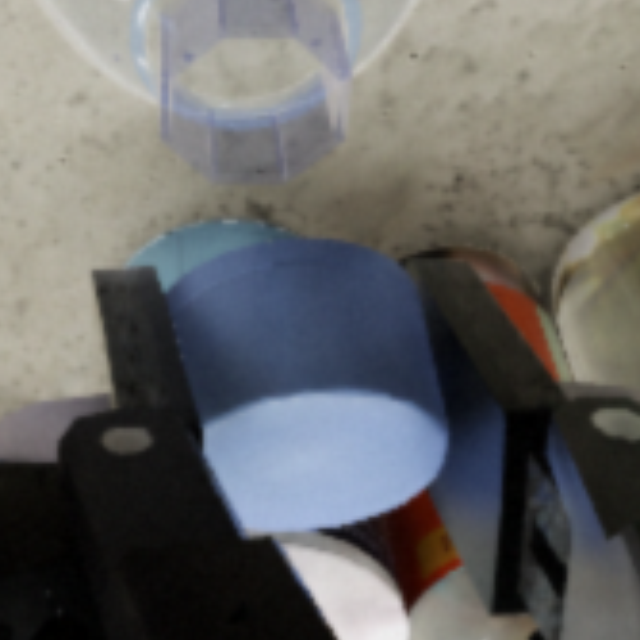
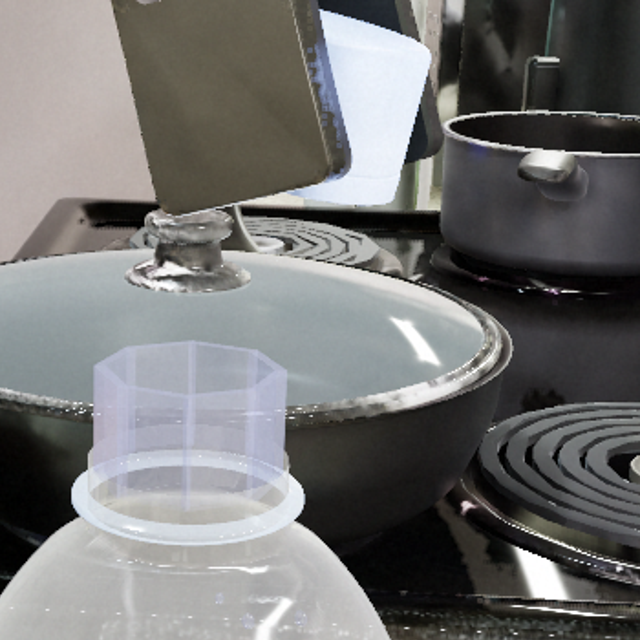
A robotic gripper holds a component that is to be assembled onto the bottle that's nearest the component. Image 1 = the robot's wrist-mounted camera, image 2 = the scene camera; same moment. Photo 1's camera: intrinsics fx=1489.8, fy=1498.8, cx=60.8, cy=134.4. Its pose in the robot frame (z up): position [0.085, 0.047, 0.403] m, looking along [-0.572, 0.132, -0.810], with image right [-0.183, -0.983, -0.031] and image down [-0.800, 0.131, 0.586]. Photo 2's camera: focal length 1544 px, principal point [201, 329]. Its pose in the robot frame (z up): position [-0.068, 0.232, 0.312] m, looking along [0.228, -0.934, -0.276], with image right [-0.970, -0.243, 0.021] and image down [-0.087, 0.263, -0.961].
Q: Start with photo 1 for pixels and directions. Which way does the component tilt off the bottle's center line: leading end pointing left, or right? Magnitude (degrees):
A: left, 1.4°
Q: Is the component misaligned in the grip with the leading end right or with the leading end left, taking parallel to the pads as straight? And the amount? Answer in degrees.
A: right, 0.5°
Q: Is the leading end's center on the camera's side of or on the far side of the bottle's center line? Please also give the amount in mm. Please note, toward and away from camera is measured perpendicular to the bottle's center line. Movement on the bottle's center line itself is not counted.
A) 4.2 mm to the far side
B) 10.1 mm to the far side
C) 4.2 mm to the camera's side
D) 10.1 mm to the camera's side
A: B
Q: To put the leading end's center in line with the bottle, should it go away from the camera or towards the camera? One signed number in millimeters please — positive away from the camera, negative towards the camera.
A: -10.1
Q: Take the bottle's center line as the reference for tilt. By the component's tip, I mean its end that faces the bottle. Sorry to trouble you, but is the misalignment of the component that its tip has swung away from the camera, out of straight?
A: No
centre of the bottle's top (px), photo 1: [254, 108]
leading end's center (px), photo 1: [284, 319]
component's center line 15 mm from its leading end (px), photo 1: [303, 438]
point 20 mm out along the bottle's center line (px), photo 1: [267, 211]
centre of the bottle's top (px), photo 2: [190, 367]
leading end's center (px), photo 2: [275, 166]
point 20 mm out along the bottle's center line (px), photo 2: [193, 215]
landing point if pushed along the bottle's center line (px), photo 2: [267, 374]
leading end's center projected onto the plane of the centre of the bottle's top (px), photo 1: [265, 173]
